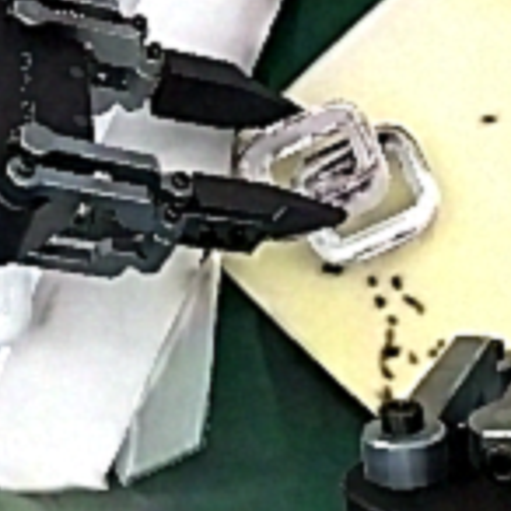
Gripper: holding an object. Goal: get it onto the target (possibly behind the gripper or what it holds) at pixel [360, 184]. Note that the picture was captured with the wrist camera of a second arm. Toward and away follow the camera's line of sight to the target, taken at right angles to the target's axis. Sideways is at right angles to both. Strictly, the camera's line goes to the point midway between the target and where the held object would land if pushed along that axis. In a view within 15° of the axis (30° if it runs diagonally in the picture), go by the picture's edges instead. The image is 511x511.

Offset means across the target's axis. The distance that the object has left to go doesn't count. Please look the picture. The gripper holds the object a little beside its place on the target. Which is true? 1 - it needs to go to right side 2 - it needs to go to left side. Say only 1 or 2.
1
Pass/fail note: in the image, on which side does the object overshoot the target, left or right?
Left
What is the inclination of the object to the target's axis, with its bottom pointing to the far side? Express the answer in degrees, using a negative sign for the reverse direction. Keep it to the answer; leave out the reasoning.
-7.0
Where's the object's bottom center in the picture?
(317, 177)
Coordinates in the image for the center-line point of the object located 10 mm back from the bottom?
(307, 162)
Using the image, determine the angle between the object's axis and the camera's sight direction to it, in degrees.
38.9 degrees
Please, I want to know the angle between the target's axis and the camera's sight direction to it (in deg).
30.3 degrees
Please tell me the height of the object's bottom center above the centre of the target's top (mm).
10.0 mm
